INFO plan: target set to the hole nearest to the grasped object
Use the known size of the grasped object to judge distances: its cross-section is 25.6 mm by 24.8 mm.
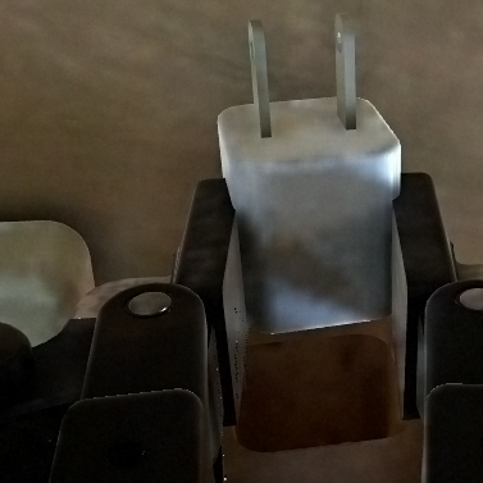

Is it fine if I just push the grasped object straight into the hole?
No. Roll the grasped object 4° clockwise, as seen from its tail end. Move the grasped object 3 mm toward the viewer. Then push it straight in.
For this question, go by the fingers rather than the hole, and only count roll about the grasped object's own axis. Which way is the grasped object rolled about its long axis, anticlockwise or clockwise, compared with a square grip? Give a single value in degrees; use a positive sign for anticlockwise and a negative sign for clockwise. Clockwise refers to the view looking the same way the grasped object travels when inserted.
+11
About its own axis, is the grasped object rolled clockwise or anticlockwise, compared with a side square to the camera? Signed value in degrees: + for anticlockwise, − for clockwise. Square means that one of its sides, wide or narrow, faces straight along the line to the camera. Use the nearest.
+9
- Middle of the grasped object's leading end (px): [313, 288]
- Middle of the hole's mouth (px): [316, 387]
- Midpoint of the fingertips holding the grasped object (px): [319, 233]
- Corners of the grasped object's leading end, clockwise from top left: [229, 261], [368, 245], [406, 318], [247, 341]
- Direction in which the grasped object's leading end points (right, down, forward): [0.01, 0.86, 0.52]
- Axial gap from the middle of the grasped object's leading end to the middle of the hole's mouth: 19 mm
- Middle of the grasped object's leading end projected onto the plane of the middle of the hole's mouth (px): [317, 378]
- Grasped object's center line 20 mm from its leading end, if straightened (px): [308, 177]
